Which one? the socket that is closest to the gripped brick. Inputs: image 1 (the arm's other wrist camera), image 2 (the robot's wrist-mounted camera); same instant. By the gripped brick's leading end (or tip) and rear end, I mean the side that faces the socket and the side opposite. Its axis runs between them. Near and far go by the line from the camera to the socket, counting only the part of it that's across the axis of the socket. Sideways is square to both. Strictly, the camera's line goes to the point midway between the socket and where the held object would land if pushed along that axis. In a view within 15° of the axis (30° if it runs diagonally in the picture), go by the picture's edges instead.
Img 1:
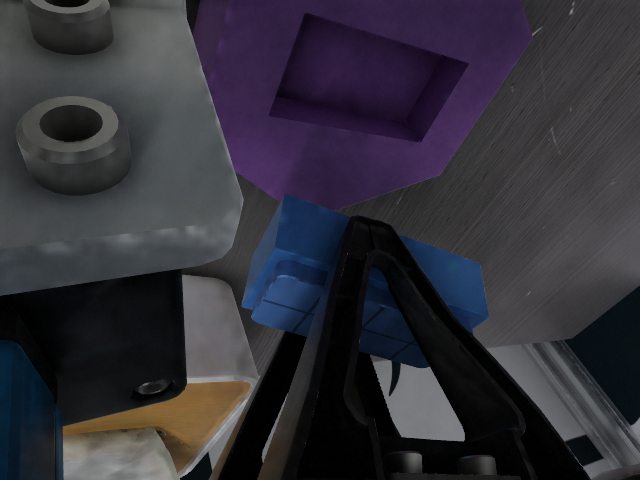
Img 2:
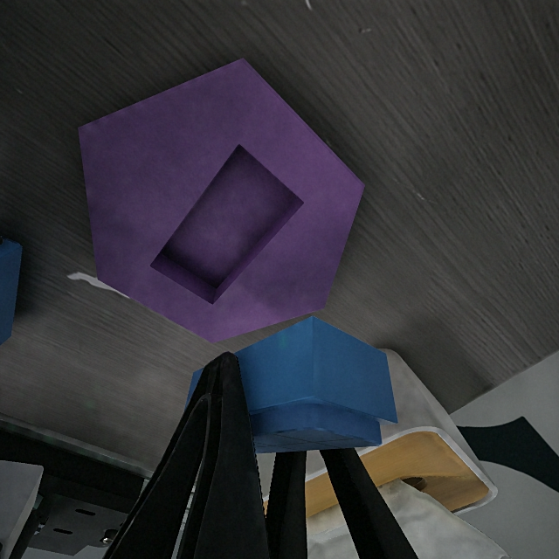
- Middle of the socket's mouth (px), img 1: (372, 88)
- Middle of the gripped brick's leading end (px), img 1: (363, 259)
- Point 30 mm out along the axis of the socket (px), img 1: (413, 140)
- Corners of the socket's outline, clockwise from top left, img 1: (305, 12), (469, 63), (420, 142), (268, 116)
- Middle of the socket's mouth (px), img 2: (223, 235)
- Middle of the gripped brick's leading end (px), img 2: (277, 363)
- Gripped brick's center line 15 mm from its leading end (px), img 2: (274, 410)
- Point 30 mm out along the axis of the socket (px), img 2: (214, 267)
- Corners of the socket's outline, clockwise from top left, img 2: (238, 143), (304, 202), (212, 304), (149, 266)
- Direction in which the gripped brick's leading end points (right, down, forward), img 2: [0.06, -0.80, 0.60]
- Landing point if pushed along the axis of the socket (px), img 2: (272, 290)
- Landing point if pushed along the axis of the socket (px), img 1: (314, 166)

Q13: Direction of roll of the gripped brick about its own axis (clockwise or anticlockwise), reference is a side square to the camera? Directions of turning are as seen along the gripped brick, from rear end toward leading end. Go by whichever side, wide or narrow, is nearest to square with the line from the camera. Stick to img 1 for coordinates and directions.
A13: Clockwise

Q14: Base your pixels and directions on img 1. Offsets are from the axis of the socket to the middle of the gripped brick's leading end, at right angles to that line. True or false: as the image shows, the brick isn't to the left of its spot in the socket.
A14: False

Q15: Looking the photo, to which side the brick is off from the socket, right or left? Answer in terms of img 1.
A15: Left

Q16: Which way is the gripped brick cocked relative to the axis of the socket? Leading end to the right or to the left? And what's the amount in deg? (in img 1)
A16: Right, 22 degrees

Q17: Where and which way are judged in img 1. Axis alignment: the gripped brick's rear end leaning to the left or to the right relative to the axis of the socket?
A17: Left

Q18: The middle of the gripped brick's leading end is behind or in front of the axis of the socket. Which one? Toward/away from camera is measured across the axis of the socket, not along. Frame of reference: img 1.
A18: Behind

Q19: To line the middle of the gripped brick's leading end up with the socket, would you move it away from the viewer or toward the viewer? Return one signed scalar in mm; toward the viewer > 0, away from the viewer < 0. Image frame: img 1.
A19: 14.9

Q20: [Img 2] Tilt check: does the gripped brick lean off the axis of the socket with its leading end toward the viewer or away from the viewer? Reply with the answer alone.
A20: Toward

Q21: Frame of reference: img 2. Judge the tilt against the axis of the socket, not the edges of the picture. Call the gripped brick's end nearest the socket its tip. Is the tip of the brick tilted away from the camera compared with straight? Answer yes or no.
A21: no
